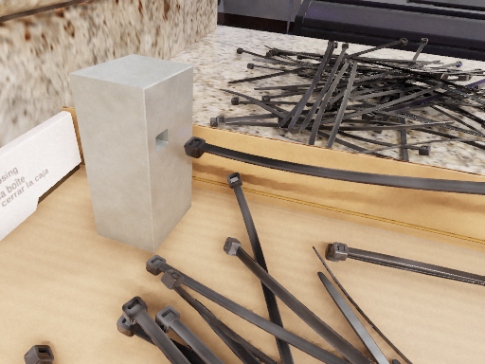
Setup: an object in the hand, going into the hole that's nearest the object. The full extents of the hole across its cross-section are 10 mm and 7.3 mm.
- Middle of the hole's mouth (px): (162, 140)
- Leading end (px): (186, 145)
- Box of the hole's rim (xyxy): [155, 127, 168, 153]
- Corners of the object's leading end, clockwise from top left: (189, 135), (191, 145), (184, 155), (181, 146)
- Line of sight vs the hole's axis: 63°
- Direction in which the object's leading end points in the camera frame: [-0.94, -0.15, 0.29]
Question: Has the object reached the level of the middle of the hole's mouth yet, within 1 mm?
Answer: No
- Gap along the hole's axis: 11.3 mm
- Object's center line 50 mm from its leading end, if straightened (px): (307, 174)
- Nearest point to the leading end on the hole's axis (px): (186, 146)
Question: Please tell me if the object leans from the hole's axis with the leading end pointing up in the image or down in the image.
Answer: Down
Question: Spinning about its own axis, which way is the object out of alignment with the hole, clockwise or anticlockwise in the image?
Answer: It's out anticlockwise.
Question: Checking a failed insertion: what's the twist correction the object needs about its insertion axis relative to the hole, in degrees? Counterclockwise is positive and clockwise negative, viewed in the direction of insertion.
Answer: -14°
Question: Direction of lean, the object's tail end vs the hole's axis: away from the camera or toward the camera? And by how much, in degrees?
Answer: Toward, 4°
